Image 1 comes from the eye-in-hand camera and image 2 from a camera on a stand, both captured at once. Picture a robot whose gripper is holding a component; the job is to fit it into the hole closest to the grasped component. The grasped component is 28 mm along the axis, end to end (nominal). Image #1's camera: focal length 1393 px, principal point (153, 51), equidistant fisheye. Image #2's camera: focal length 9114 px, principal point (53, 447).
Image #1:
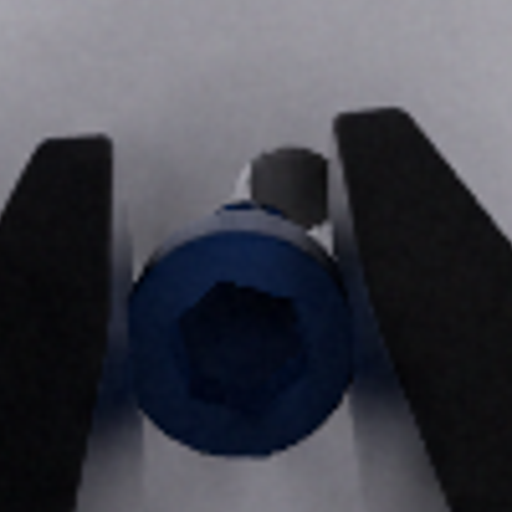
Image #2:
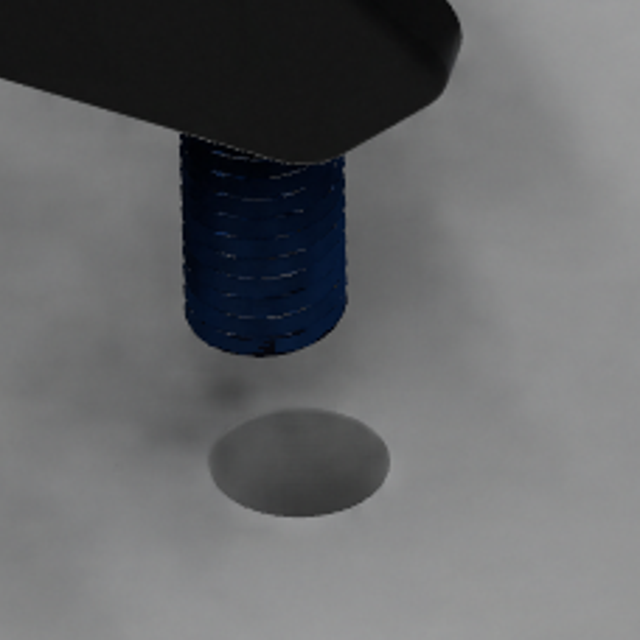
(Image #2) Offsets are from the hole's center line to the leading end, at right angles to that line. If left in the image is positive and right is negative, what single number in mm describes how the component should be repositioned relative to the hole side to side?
-1.6 mm
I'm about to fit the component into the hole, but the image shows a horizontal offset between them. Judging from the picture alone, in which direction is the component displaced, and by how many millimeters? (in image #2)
Left, 1.6 mm.
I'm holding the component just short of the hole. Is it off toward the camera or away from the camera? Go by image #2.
It's off away from the camera.
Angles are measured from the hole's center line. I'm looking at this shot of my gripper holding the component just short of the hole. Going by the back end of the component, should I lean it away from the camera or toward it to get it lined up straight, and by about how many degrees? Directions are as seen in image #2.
Away from the camera, 4°
